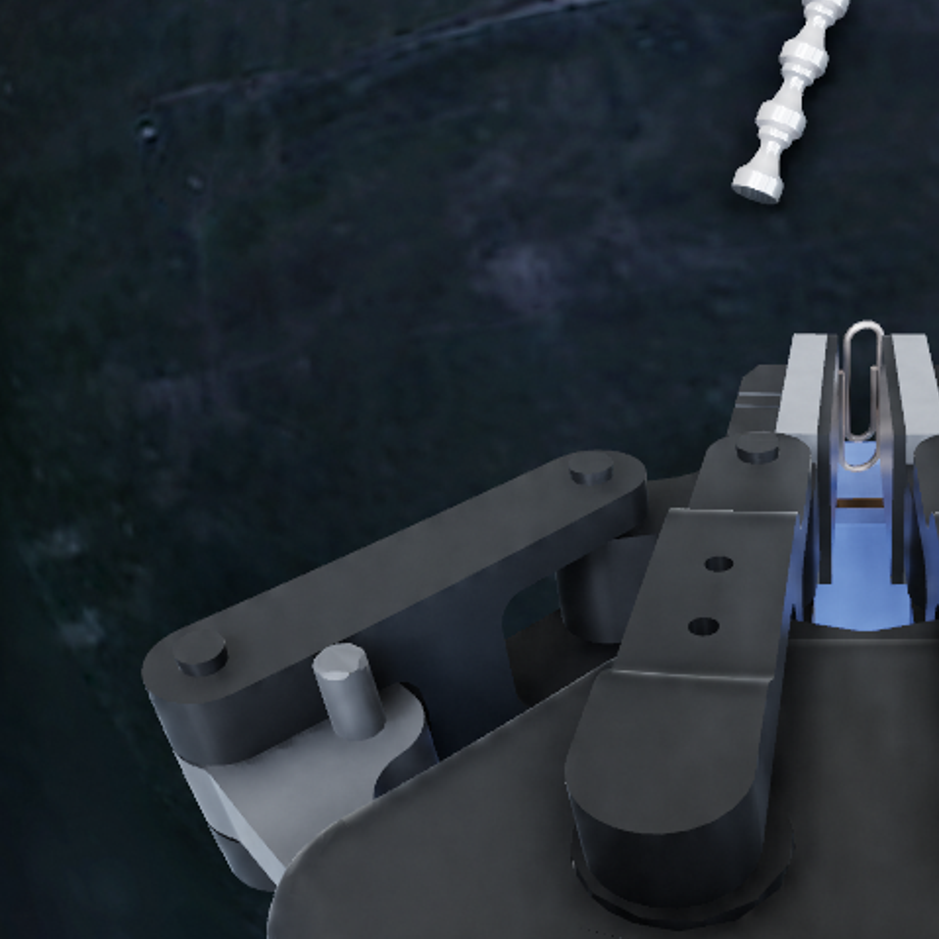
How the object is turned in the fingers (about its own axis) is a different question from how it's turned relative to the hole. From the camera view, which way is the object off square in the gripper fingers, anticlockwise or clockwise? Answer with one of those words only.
anticlockwise

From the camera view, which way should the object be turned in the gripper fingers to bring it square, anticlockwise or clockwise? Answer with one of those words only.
clockwise

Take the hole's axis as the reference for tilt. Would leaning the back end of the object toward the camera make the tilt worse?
Yes

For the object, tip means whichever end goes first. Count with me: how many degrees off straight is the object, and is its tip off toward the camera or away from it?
10 degrees, away from the camera.

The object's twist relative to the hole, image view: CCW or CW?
CCW

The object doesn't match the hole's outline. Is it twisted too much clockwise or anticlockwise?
anticlockwise

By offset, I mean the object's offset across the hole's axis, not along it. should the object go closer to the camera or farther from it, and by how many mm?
farther from the camera, 3.3 mm

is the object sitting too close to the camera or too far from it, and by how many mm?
too close to the camera, 3.3 mm

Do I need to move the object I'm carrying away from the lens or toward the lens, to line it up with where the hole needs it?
I need to move it away from the lens.
